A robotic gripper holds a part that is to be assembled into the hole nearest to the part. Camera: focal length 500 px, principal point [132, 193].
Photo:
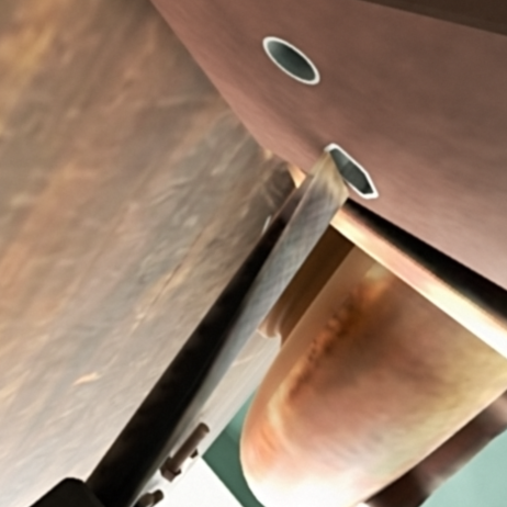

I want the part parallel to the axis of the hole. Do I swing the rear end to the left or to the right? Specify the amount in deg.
left, 5°
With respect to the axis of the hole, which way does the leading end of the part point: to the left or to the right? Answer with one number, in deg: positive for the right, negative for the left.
-5
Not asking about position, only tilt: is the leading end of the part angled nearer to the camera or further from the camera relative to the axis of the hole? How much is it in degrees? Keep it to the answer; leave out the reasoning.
further, 6°
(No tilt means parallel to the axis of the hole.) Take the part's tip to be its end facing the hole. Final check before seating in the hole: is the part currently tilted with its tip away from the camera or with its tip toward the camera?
It is tilted with its tip 6° away from the camera.
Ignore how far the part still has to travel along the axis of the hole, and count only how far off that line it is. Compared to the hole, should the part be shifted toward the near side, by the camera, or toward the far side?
Toward the near side, 2.8 mm.
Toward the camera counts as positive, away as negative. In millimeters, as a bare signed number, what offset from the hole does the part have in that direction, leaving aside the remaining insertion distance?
-2.8
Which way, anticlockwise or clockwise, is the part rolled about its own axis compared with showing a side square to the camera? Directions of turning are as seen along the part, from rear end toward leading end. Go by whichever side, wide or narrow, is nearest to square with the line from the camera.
anticlockwise
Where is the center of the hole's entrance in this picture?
[350, 173]
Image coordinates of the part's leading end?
[337, 173]
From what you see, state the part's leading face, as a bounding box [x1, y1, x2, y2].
[323, 149, 350, 195]
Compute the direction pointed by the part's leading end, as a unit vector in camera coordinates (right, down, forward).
[0.60, -0.79, 0.09]
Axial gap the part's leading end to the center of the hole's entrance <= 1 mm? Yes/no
yes
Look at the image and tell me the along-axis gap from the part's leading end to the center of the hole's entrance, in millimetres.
0.9 mm
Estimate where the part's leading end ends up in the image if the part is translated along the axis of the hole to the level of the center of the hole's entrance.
[340, 170]
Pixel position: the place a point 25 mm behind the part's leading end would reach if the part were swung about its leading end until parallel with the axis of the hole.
[254, 271]
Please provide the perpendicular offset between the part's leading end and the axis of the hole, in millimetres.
3.3 mm
